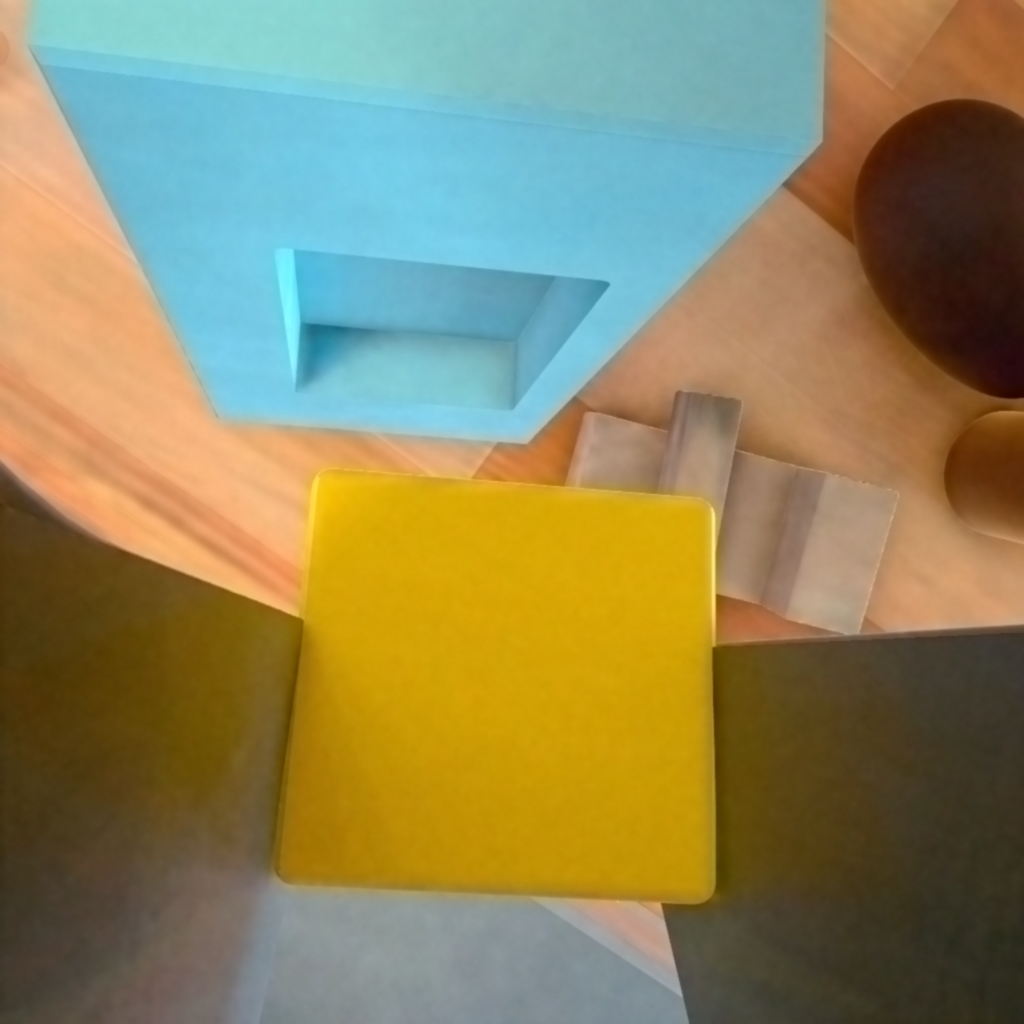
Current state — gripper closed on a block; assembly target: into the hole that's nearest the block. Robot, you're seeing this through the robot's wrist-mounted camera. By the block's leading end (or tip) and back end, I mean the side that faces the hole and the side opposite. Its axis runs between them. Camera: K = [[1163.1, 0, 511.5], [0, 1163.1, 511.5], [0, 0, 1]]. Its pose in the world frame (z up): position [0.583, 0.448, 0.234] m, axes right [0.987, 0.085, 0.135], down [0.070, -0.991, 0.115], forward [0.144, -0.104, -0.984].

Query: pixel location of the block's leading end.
(481,575)
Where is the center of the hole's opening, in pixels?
(421,348)
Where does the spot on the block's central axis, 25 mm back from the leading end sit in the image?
(466,849)
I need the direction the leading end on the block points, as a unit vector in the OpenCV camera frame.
[0.05, -0.96, 0.29]
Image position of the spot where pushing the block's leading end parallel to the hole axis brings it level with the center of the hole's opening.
(497,289)
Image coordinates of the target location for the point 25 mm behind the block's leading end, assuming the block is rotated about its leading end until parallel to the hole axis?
(466,845)
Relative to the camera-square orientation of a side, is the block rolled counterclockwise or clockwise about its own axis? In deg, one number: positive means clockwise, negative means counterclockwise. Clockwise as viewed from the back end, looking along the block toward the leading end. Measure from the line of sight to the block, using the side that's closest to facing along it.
+4
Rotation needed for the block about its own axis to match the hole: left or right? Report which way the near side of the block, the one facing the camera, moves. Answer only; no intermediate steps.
right
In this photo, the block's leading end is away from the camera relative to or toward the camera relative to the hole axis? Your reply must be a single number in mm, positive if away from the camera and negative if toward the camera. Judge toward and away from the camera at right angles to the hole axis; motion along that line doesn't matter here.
-25
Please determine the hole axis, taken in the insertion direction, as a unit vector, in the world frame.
[0.00, 0.97, -0.22]
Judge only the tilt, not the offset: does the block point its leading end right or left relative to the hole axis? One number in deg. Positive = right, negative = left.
0
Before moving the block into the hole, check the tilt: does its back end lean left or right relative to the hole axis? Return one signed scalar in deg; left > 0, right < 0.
0
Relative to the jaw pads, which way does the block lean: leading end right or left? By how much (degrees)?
0°
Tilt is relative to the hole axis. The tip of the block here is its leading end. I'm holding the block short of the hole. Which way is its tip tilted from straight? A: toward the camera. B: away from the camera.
B
